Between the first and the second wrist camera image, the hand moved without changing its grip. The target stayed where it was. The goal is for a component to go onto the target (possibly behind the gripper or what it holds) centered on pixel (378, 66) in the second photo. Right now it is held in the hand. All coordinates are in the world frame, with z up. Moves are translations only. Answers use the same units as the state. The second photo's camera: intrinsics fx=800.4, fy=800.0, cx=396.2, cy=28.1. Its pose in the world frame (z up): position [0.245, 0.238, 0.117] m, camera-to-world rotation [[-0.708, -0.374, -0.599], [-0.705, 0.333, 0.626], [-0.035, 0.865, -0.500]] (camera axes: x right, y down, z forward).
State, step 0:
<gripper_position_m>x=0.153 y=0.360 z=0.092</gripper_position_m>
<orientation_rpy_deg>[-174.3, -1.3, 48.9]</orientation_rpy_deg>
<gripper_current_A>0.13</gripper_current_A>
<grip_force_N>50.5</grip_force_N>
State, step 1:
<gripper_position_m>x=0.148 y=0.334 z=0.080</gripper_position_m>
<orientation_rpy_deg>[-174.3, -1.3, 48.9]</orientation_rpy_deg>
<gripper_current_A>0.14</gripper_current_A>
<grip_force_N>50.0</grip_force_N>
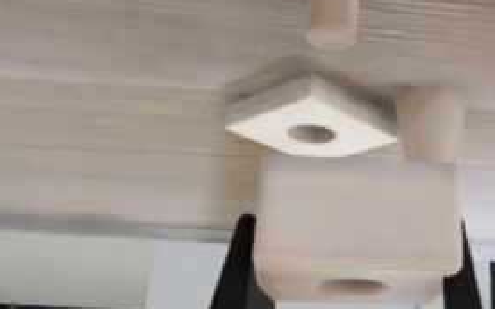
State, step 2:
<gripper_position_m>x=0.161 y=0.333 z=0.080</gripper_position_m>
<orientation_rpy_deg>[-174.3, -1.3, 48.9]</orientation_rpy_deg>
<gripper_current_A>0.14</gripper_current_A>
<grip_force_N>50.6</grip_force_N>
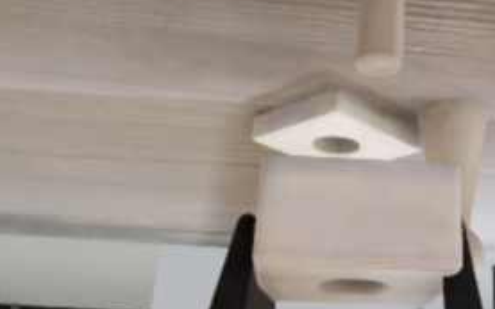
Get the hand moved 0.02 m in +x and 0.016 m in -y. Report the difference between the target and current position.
x=0.020 y=-0.016 z=0.000

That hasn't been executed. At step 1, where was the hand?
x=0.148 y=0.334 z=0.080

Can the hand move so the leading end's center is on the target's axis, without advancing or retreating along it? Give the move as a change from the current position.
x=-0.004 y=0.000 z=0.000
